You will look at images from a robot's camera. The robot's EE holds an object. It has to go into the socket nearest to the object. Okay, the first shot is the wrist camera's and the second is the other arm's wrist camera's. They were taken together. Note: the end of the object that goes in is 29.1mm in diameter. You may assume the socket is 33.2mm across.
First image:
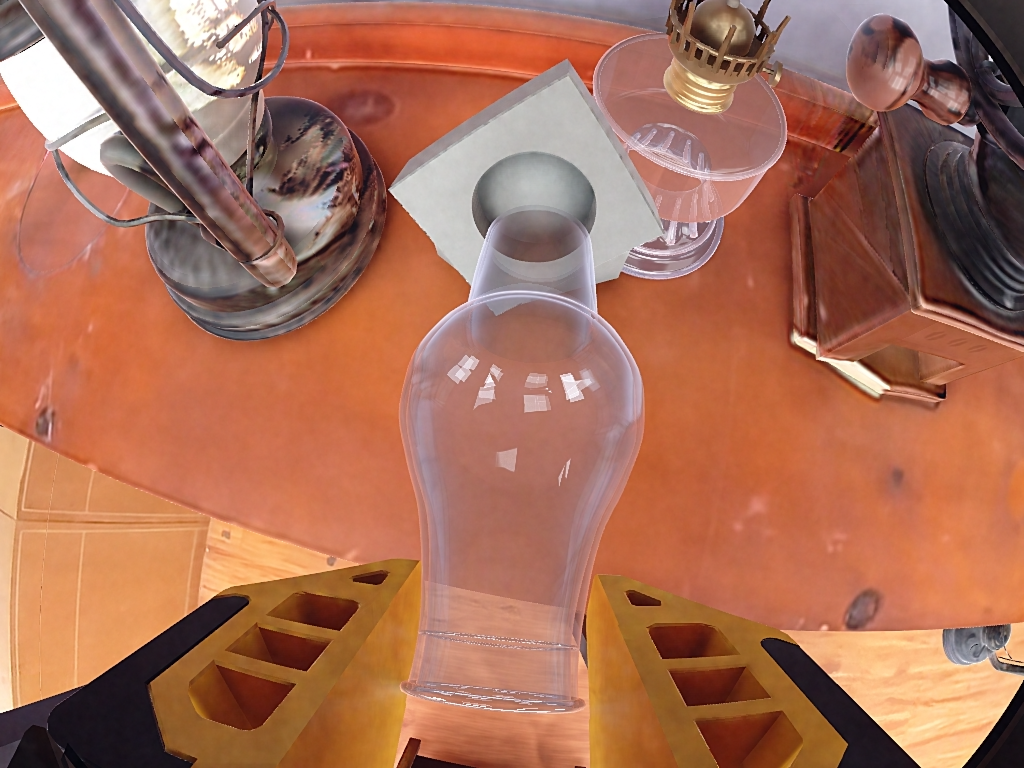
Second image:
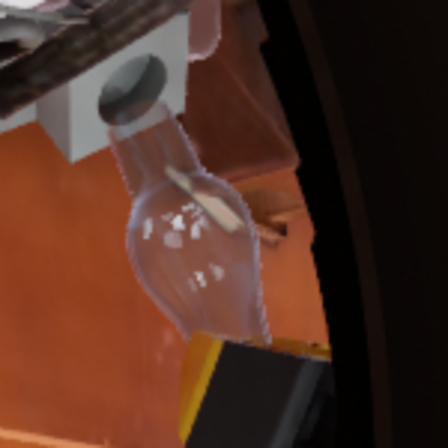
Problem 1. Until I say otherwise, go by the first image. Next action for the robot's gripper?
Swing the object's back end 14 deg towards the camera, pivoting on its leading end. Shift the object 2.0 mm left and 6.7 mm towards the camera. Then slide it straight in.

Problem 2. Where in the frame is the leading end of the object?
(538, 245)

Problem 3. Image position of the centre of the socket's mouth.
(533, 209)

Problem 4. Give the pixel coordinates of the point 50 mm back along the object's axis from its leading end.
(522, 416)

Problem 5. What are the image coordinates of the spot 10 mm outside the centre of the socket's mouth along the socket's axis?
(532, 226)

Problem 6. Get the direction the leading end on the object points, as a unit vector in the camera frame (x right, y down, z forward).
[0.09, -0.85, 0.52]

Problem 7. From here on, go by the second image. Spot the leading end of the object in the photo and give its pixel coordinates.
(138, 120)

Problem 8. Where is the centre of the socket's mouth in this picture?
(132, 91)

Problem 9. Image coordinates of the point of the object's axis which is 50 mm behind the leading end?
(194, 247)

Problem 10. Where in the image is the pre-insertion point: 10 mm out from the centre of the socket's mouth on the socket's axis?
(148, 110)

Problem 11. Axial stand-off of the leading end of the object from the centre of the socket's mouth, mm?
7.4 mm

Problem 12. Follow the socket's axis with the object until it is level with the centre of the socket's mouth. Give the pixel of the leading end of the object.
(127, 105)

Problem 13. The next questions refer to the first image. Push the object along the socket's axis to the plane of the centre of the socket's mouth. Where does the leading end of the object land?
(539, 232)

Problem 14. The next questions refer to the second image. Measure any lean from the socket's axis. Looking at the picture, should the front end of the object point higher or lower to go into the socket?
lower

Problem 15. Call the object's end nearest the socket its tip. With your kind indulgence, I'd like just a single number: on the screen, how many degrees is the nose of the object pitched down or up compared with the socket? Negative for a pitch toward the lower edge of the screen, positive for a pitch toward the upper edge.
+13°
